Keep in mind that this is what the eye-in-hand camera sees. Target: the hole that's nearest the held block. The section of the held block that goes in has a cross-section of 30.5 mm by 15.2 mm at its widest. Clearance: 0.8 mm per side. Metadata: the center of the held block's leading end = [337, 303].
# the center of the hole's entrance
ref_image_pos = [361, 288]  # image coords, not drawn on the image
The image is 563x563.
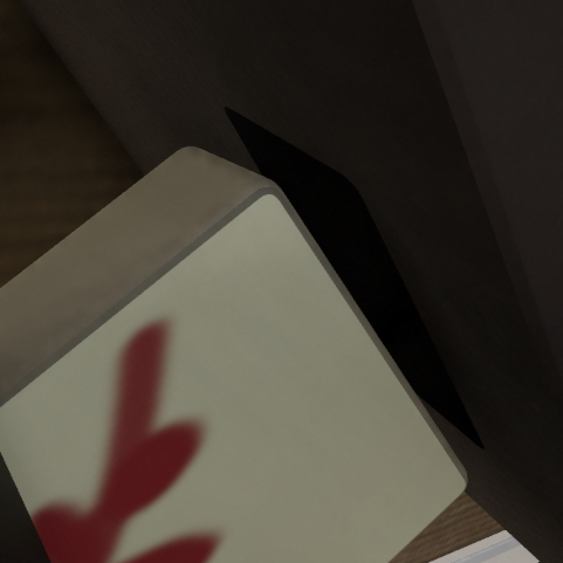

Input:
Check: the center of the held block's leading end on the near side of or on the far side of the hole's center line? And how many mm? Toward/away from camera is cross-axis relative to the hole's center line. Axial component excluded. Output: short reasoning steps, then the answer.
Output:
Leading end at [337, 303], hole at [361, 288]
Gap along the axis ≈ 2.9 mm
Pushed straight in, it lands at [366, 278]
Its miss has a component of 10.5 px to the near side
Scale that way ≈ 2.93 px/mm
Offset = 10.5 / 2.93 = 3.6 mm
=> 3.6 mm to the near side
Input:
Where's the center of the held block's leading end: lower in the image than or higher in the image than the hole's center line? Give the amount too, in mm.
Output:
0.2 mm higher
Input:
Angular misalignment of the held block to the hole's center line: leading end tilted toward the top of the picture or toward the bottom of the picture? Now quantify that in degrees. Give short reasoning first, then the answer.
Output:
Leading end at [337, 303]
20 mm back along its center line: [130, 494]
If it were straight, that would be at [125, 489]
The difference has a component of 6.8 px toward the bottom of the picture
At about 14.47 px/mm, that's 6.8 / 14.47 = 0.5 mm
Its rear end leans asin(0.5 / 20) = 1° that way, so its leading end points toward the top of the picture
=> 1° up
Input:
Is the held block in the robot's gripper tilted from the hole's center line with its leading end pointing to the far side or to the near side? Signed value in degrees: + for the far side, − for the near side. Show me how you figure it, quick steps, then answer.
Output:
Leading end at [337, 303]
20 mm back along its center line: [130, 494]
If it were straight, that would be at [125, 489]
The difference has a component of 0.6 px to the far side
At about 2.3 px/mm, that's 0.6 / 2.3 = 0.3 mm
Its rear end leans asin(0.3 / 20) = 1° that way, so its leading end points to the near side
=> -1
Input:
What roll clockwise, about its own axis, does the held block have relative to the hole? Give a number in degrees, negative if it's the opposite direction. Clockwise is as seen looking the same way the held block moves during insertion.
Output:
-13
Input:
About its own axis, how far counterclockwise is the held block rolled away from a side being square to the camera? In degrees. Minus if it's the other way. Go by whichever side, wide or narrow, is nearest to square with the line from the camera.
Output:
-34
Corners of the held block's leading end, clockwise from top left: [188, 135], [274, 170], [488, 473], [378, 388]
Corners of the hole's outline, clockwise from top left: [219, 102], [354, 181], [487, 454], [364, 350]
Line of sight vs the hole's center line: 77°
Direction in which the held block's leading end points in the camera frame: [0.74, -0.65, 0.15]
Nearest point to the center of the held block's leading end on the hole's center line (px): [333, 311]
